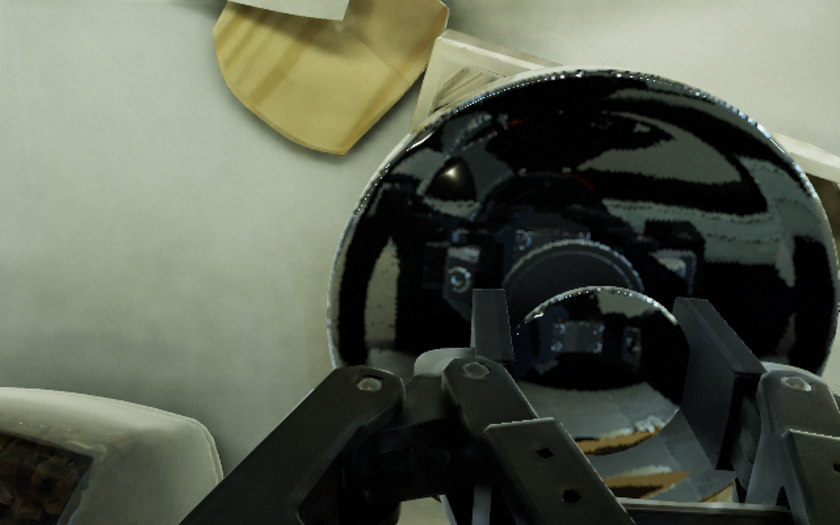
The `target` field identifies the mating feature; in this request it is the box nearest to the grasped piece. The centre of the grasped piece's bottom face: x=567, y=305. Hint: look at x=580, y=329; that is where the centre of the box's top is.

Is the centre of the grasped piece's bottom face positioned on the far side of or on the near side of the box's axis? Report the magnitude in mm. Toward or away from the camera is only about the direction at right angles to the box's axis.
13.1 mm to the near side

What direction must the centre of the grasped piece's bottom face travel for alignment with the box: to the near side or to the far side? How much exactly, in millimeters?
13.1 mm to the far side

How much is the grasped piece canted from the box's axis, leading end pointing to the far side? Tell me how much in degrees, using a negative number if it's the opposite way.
0.2

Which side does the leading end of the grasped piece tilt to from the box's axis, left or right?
Left

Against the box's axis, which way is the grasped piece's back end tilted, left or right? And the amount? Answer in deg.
2.8 degrees right
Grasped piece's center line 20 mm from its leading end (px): x=580, y=337
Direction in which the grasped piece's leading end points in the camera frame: [0.05, -0.33, 0.94]
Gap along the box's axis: 10.7 mm
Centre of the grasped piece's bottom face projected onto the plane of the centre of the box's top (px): x=563, y=290
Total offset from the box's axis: 13.2 mm
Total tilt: 2.8 degrees
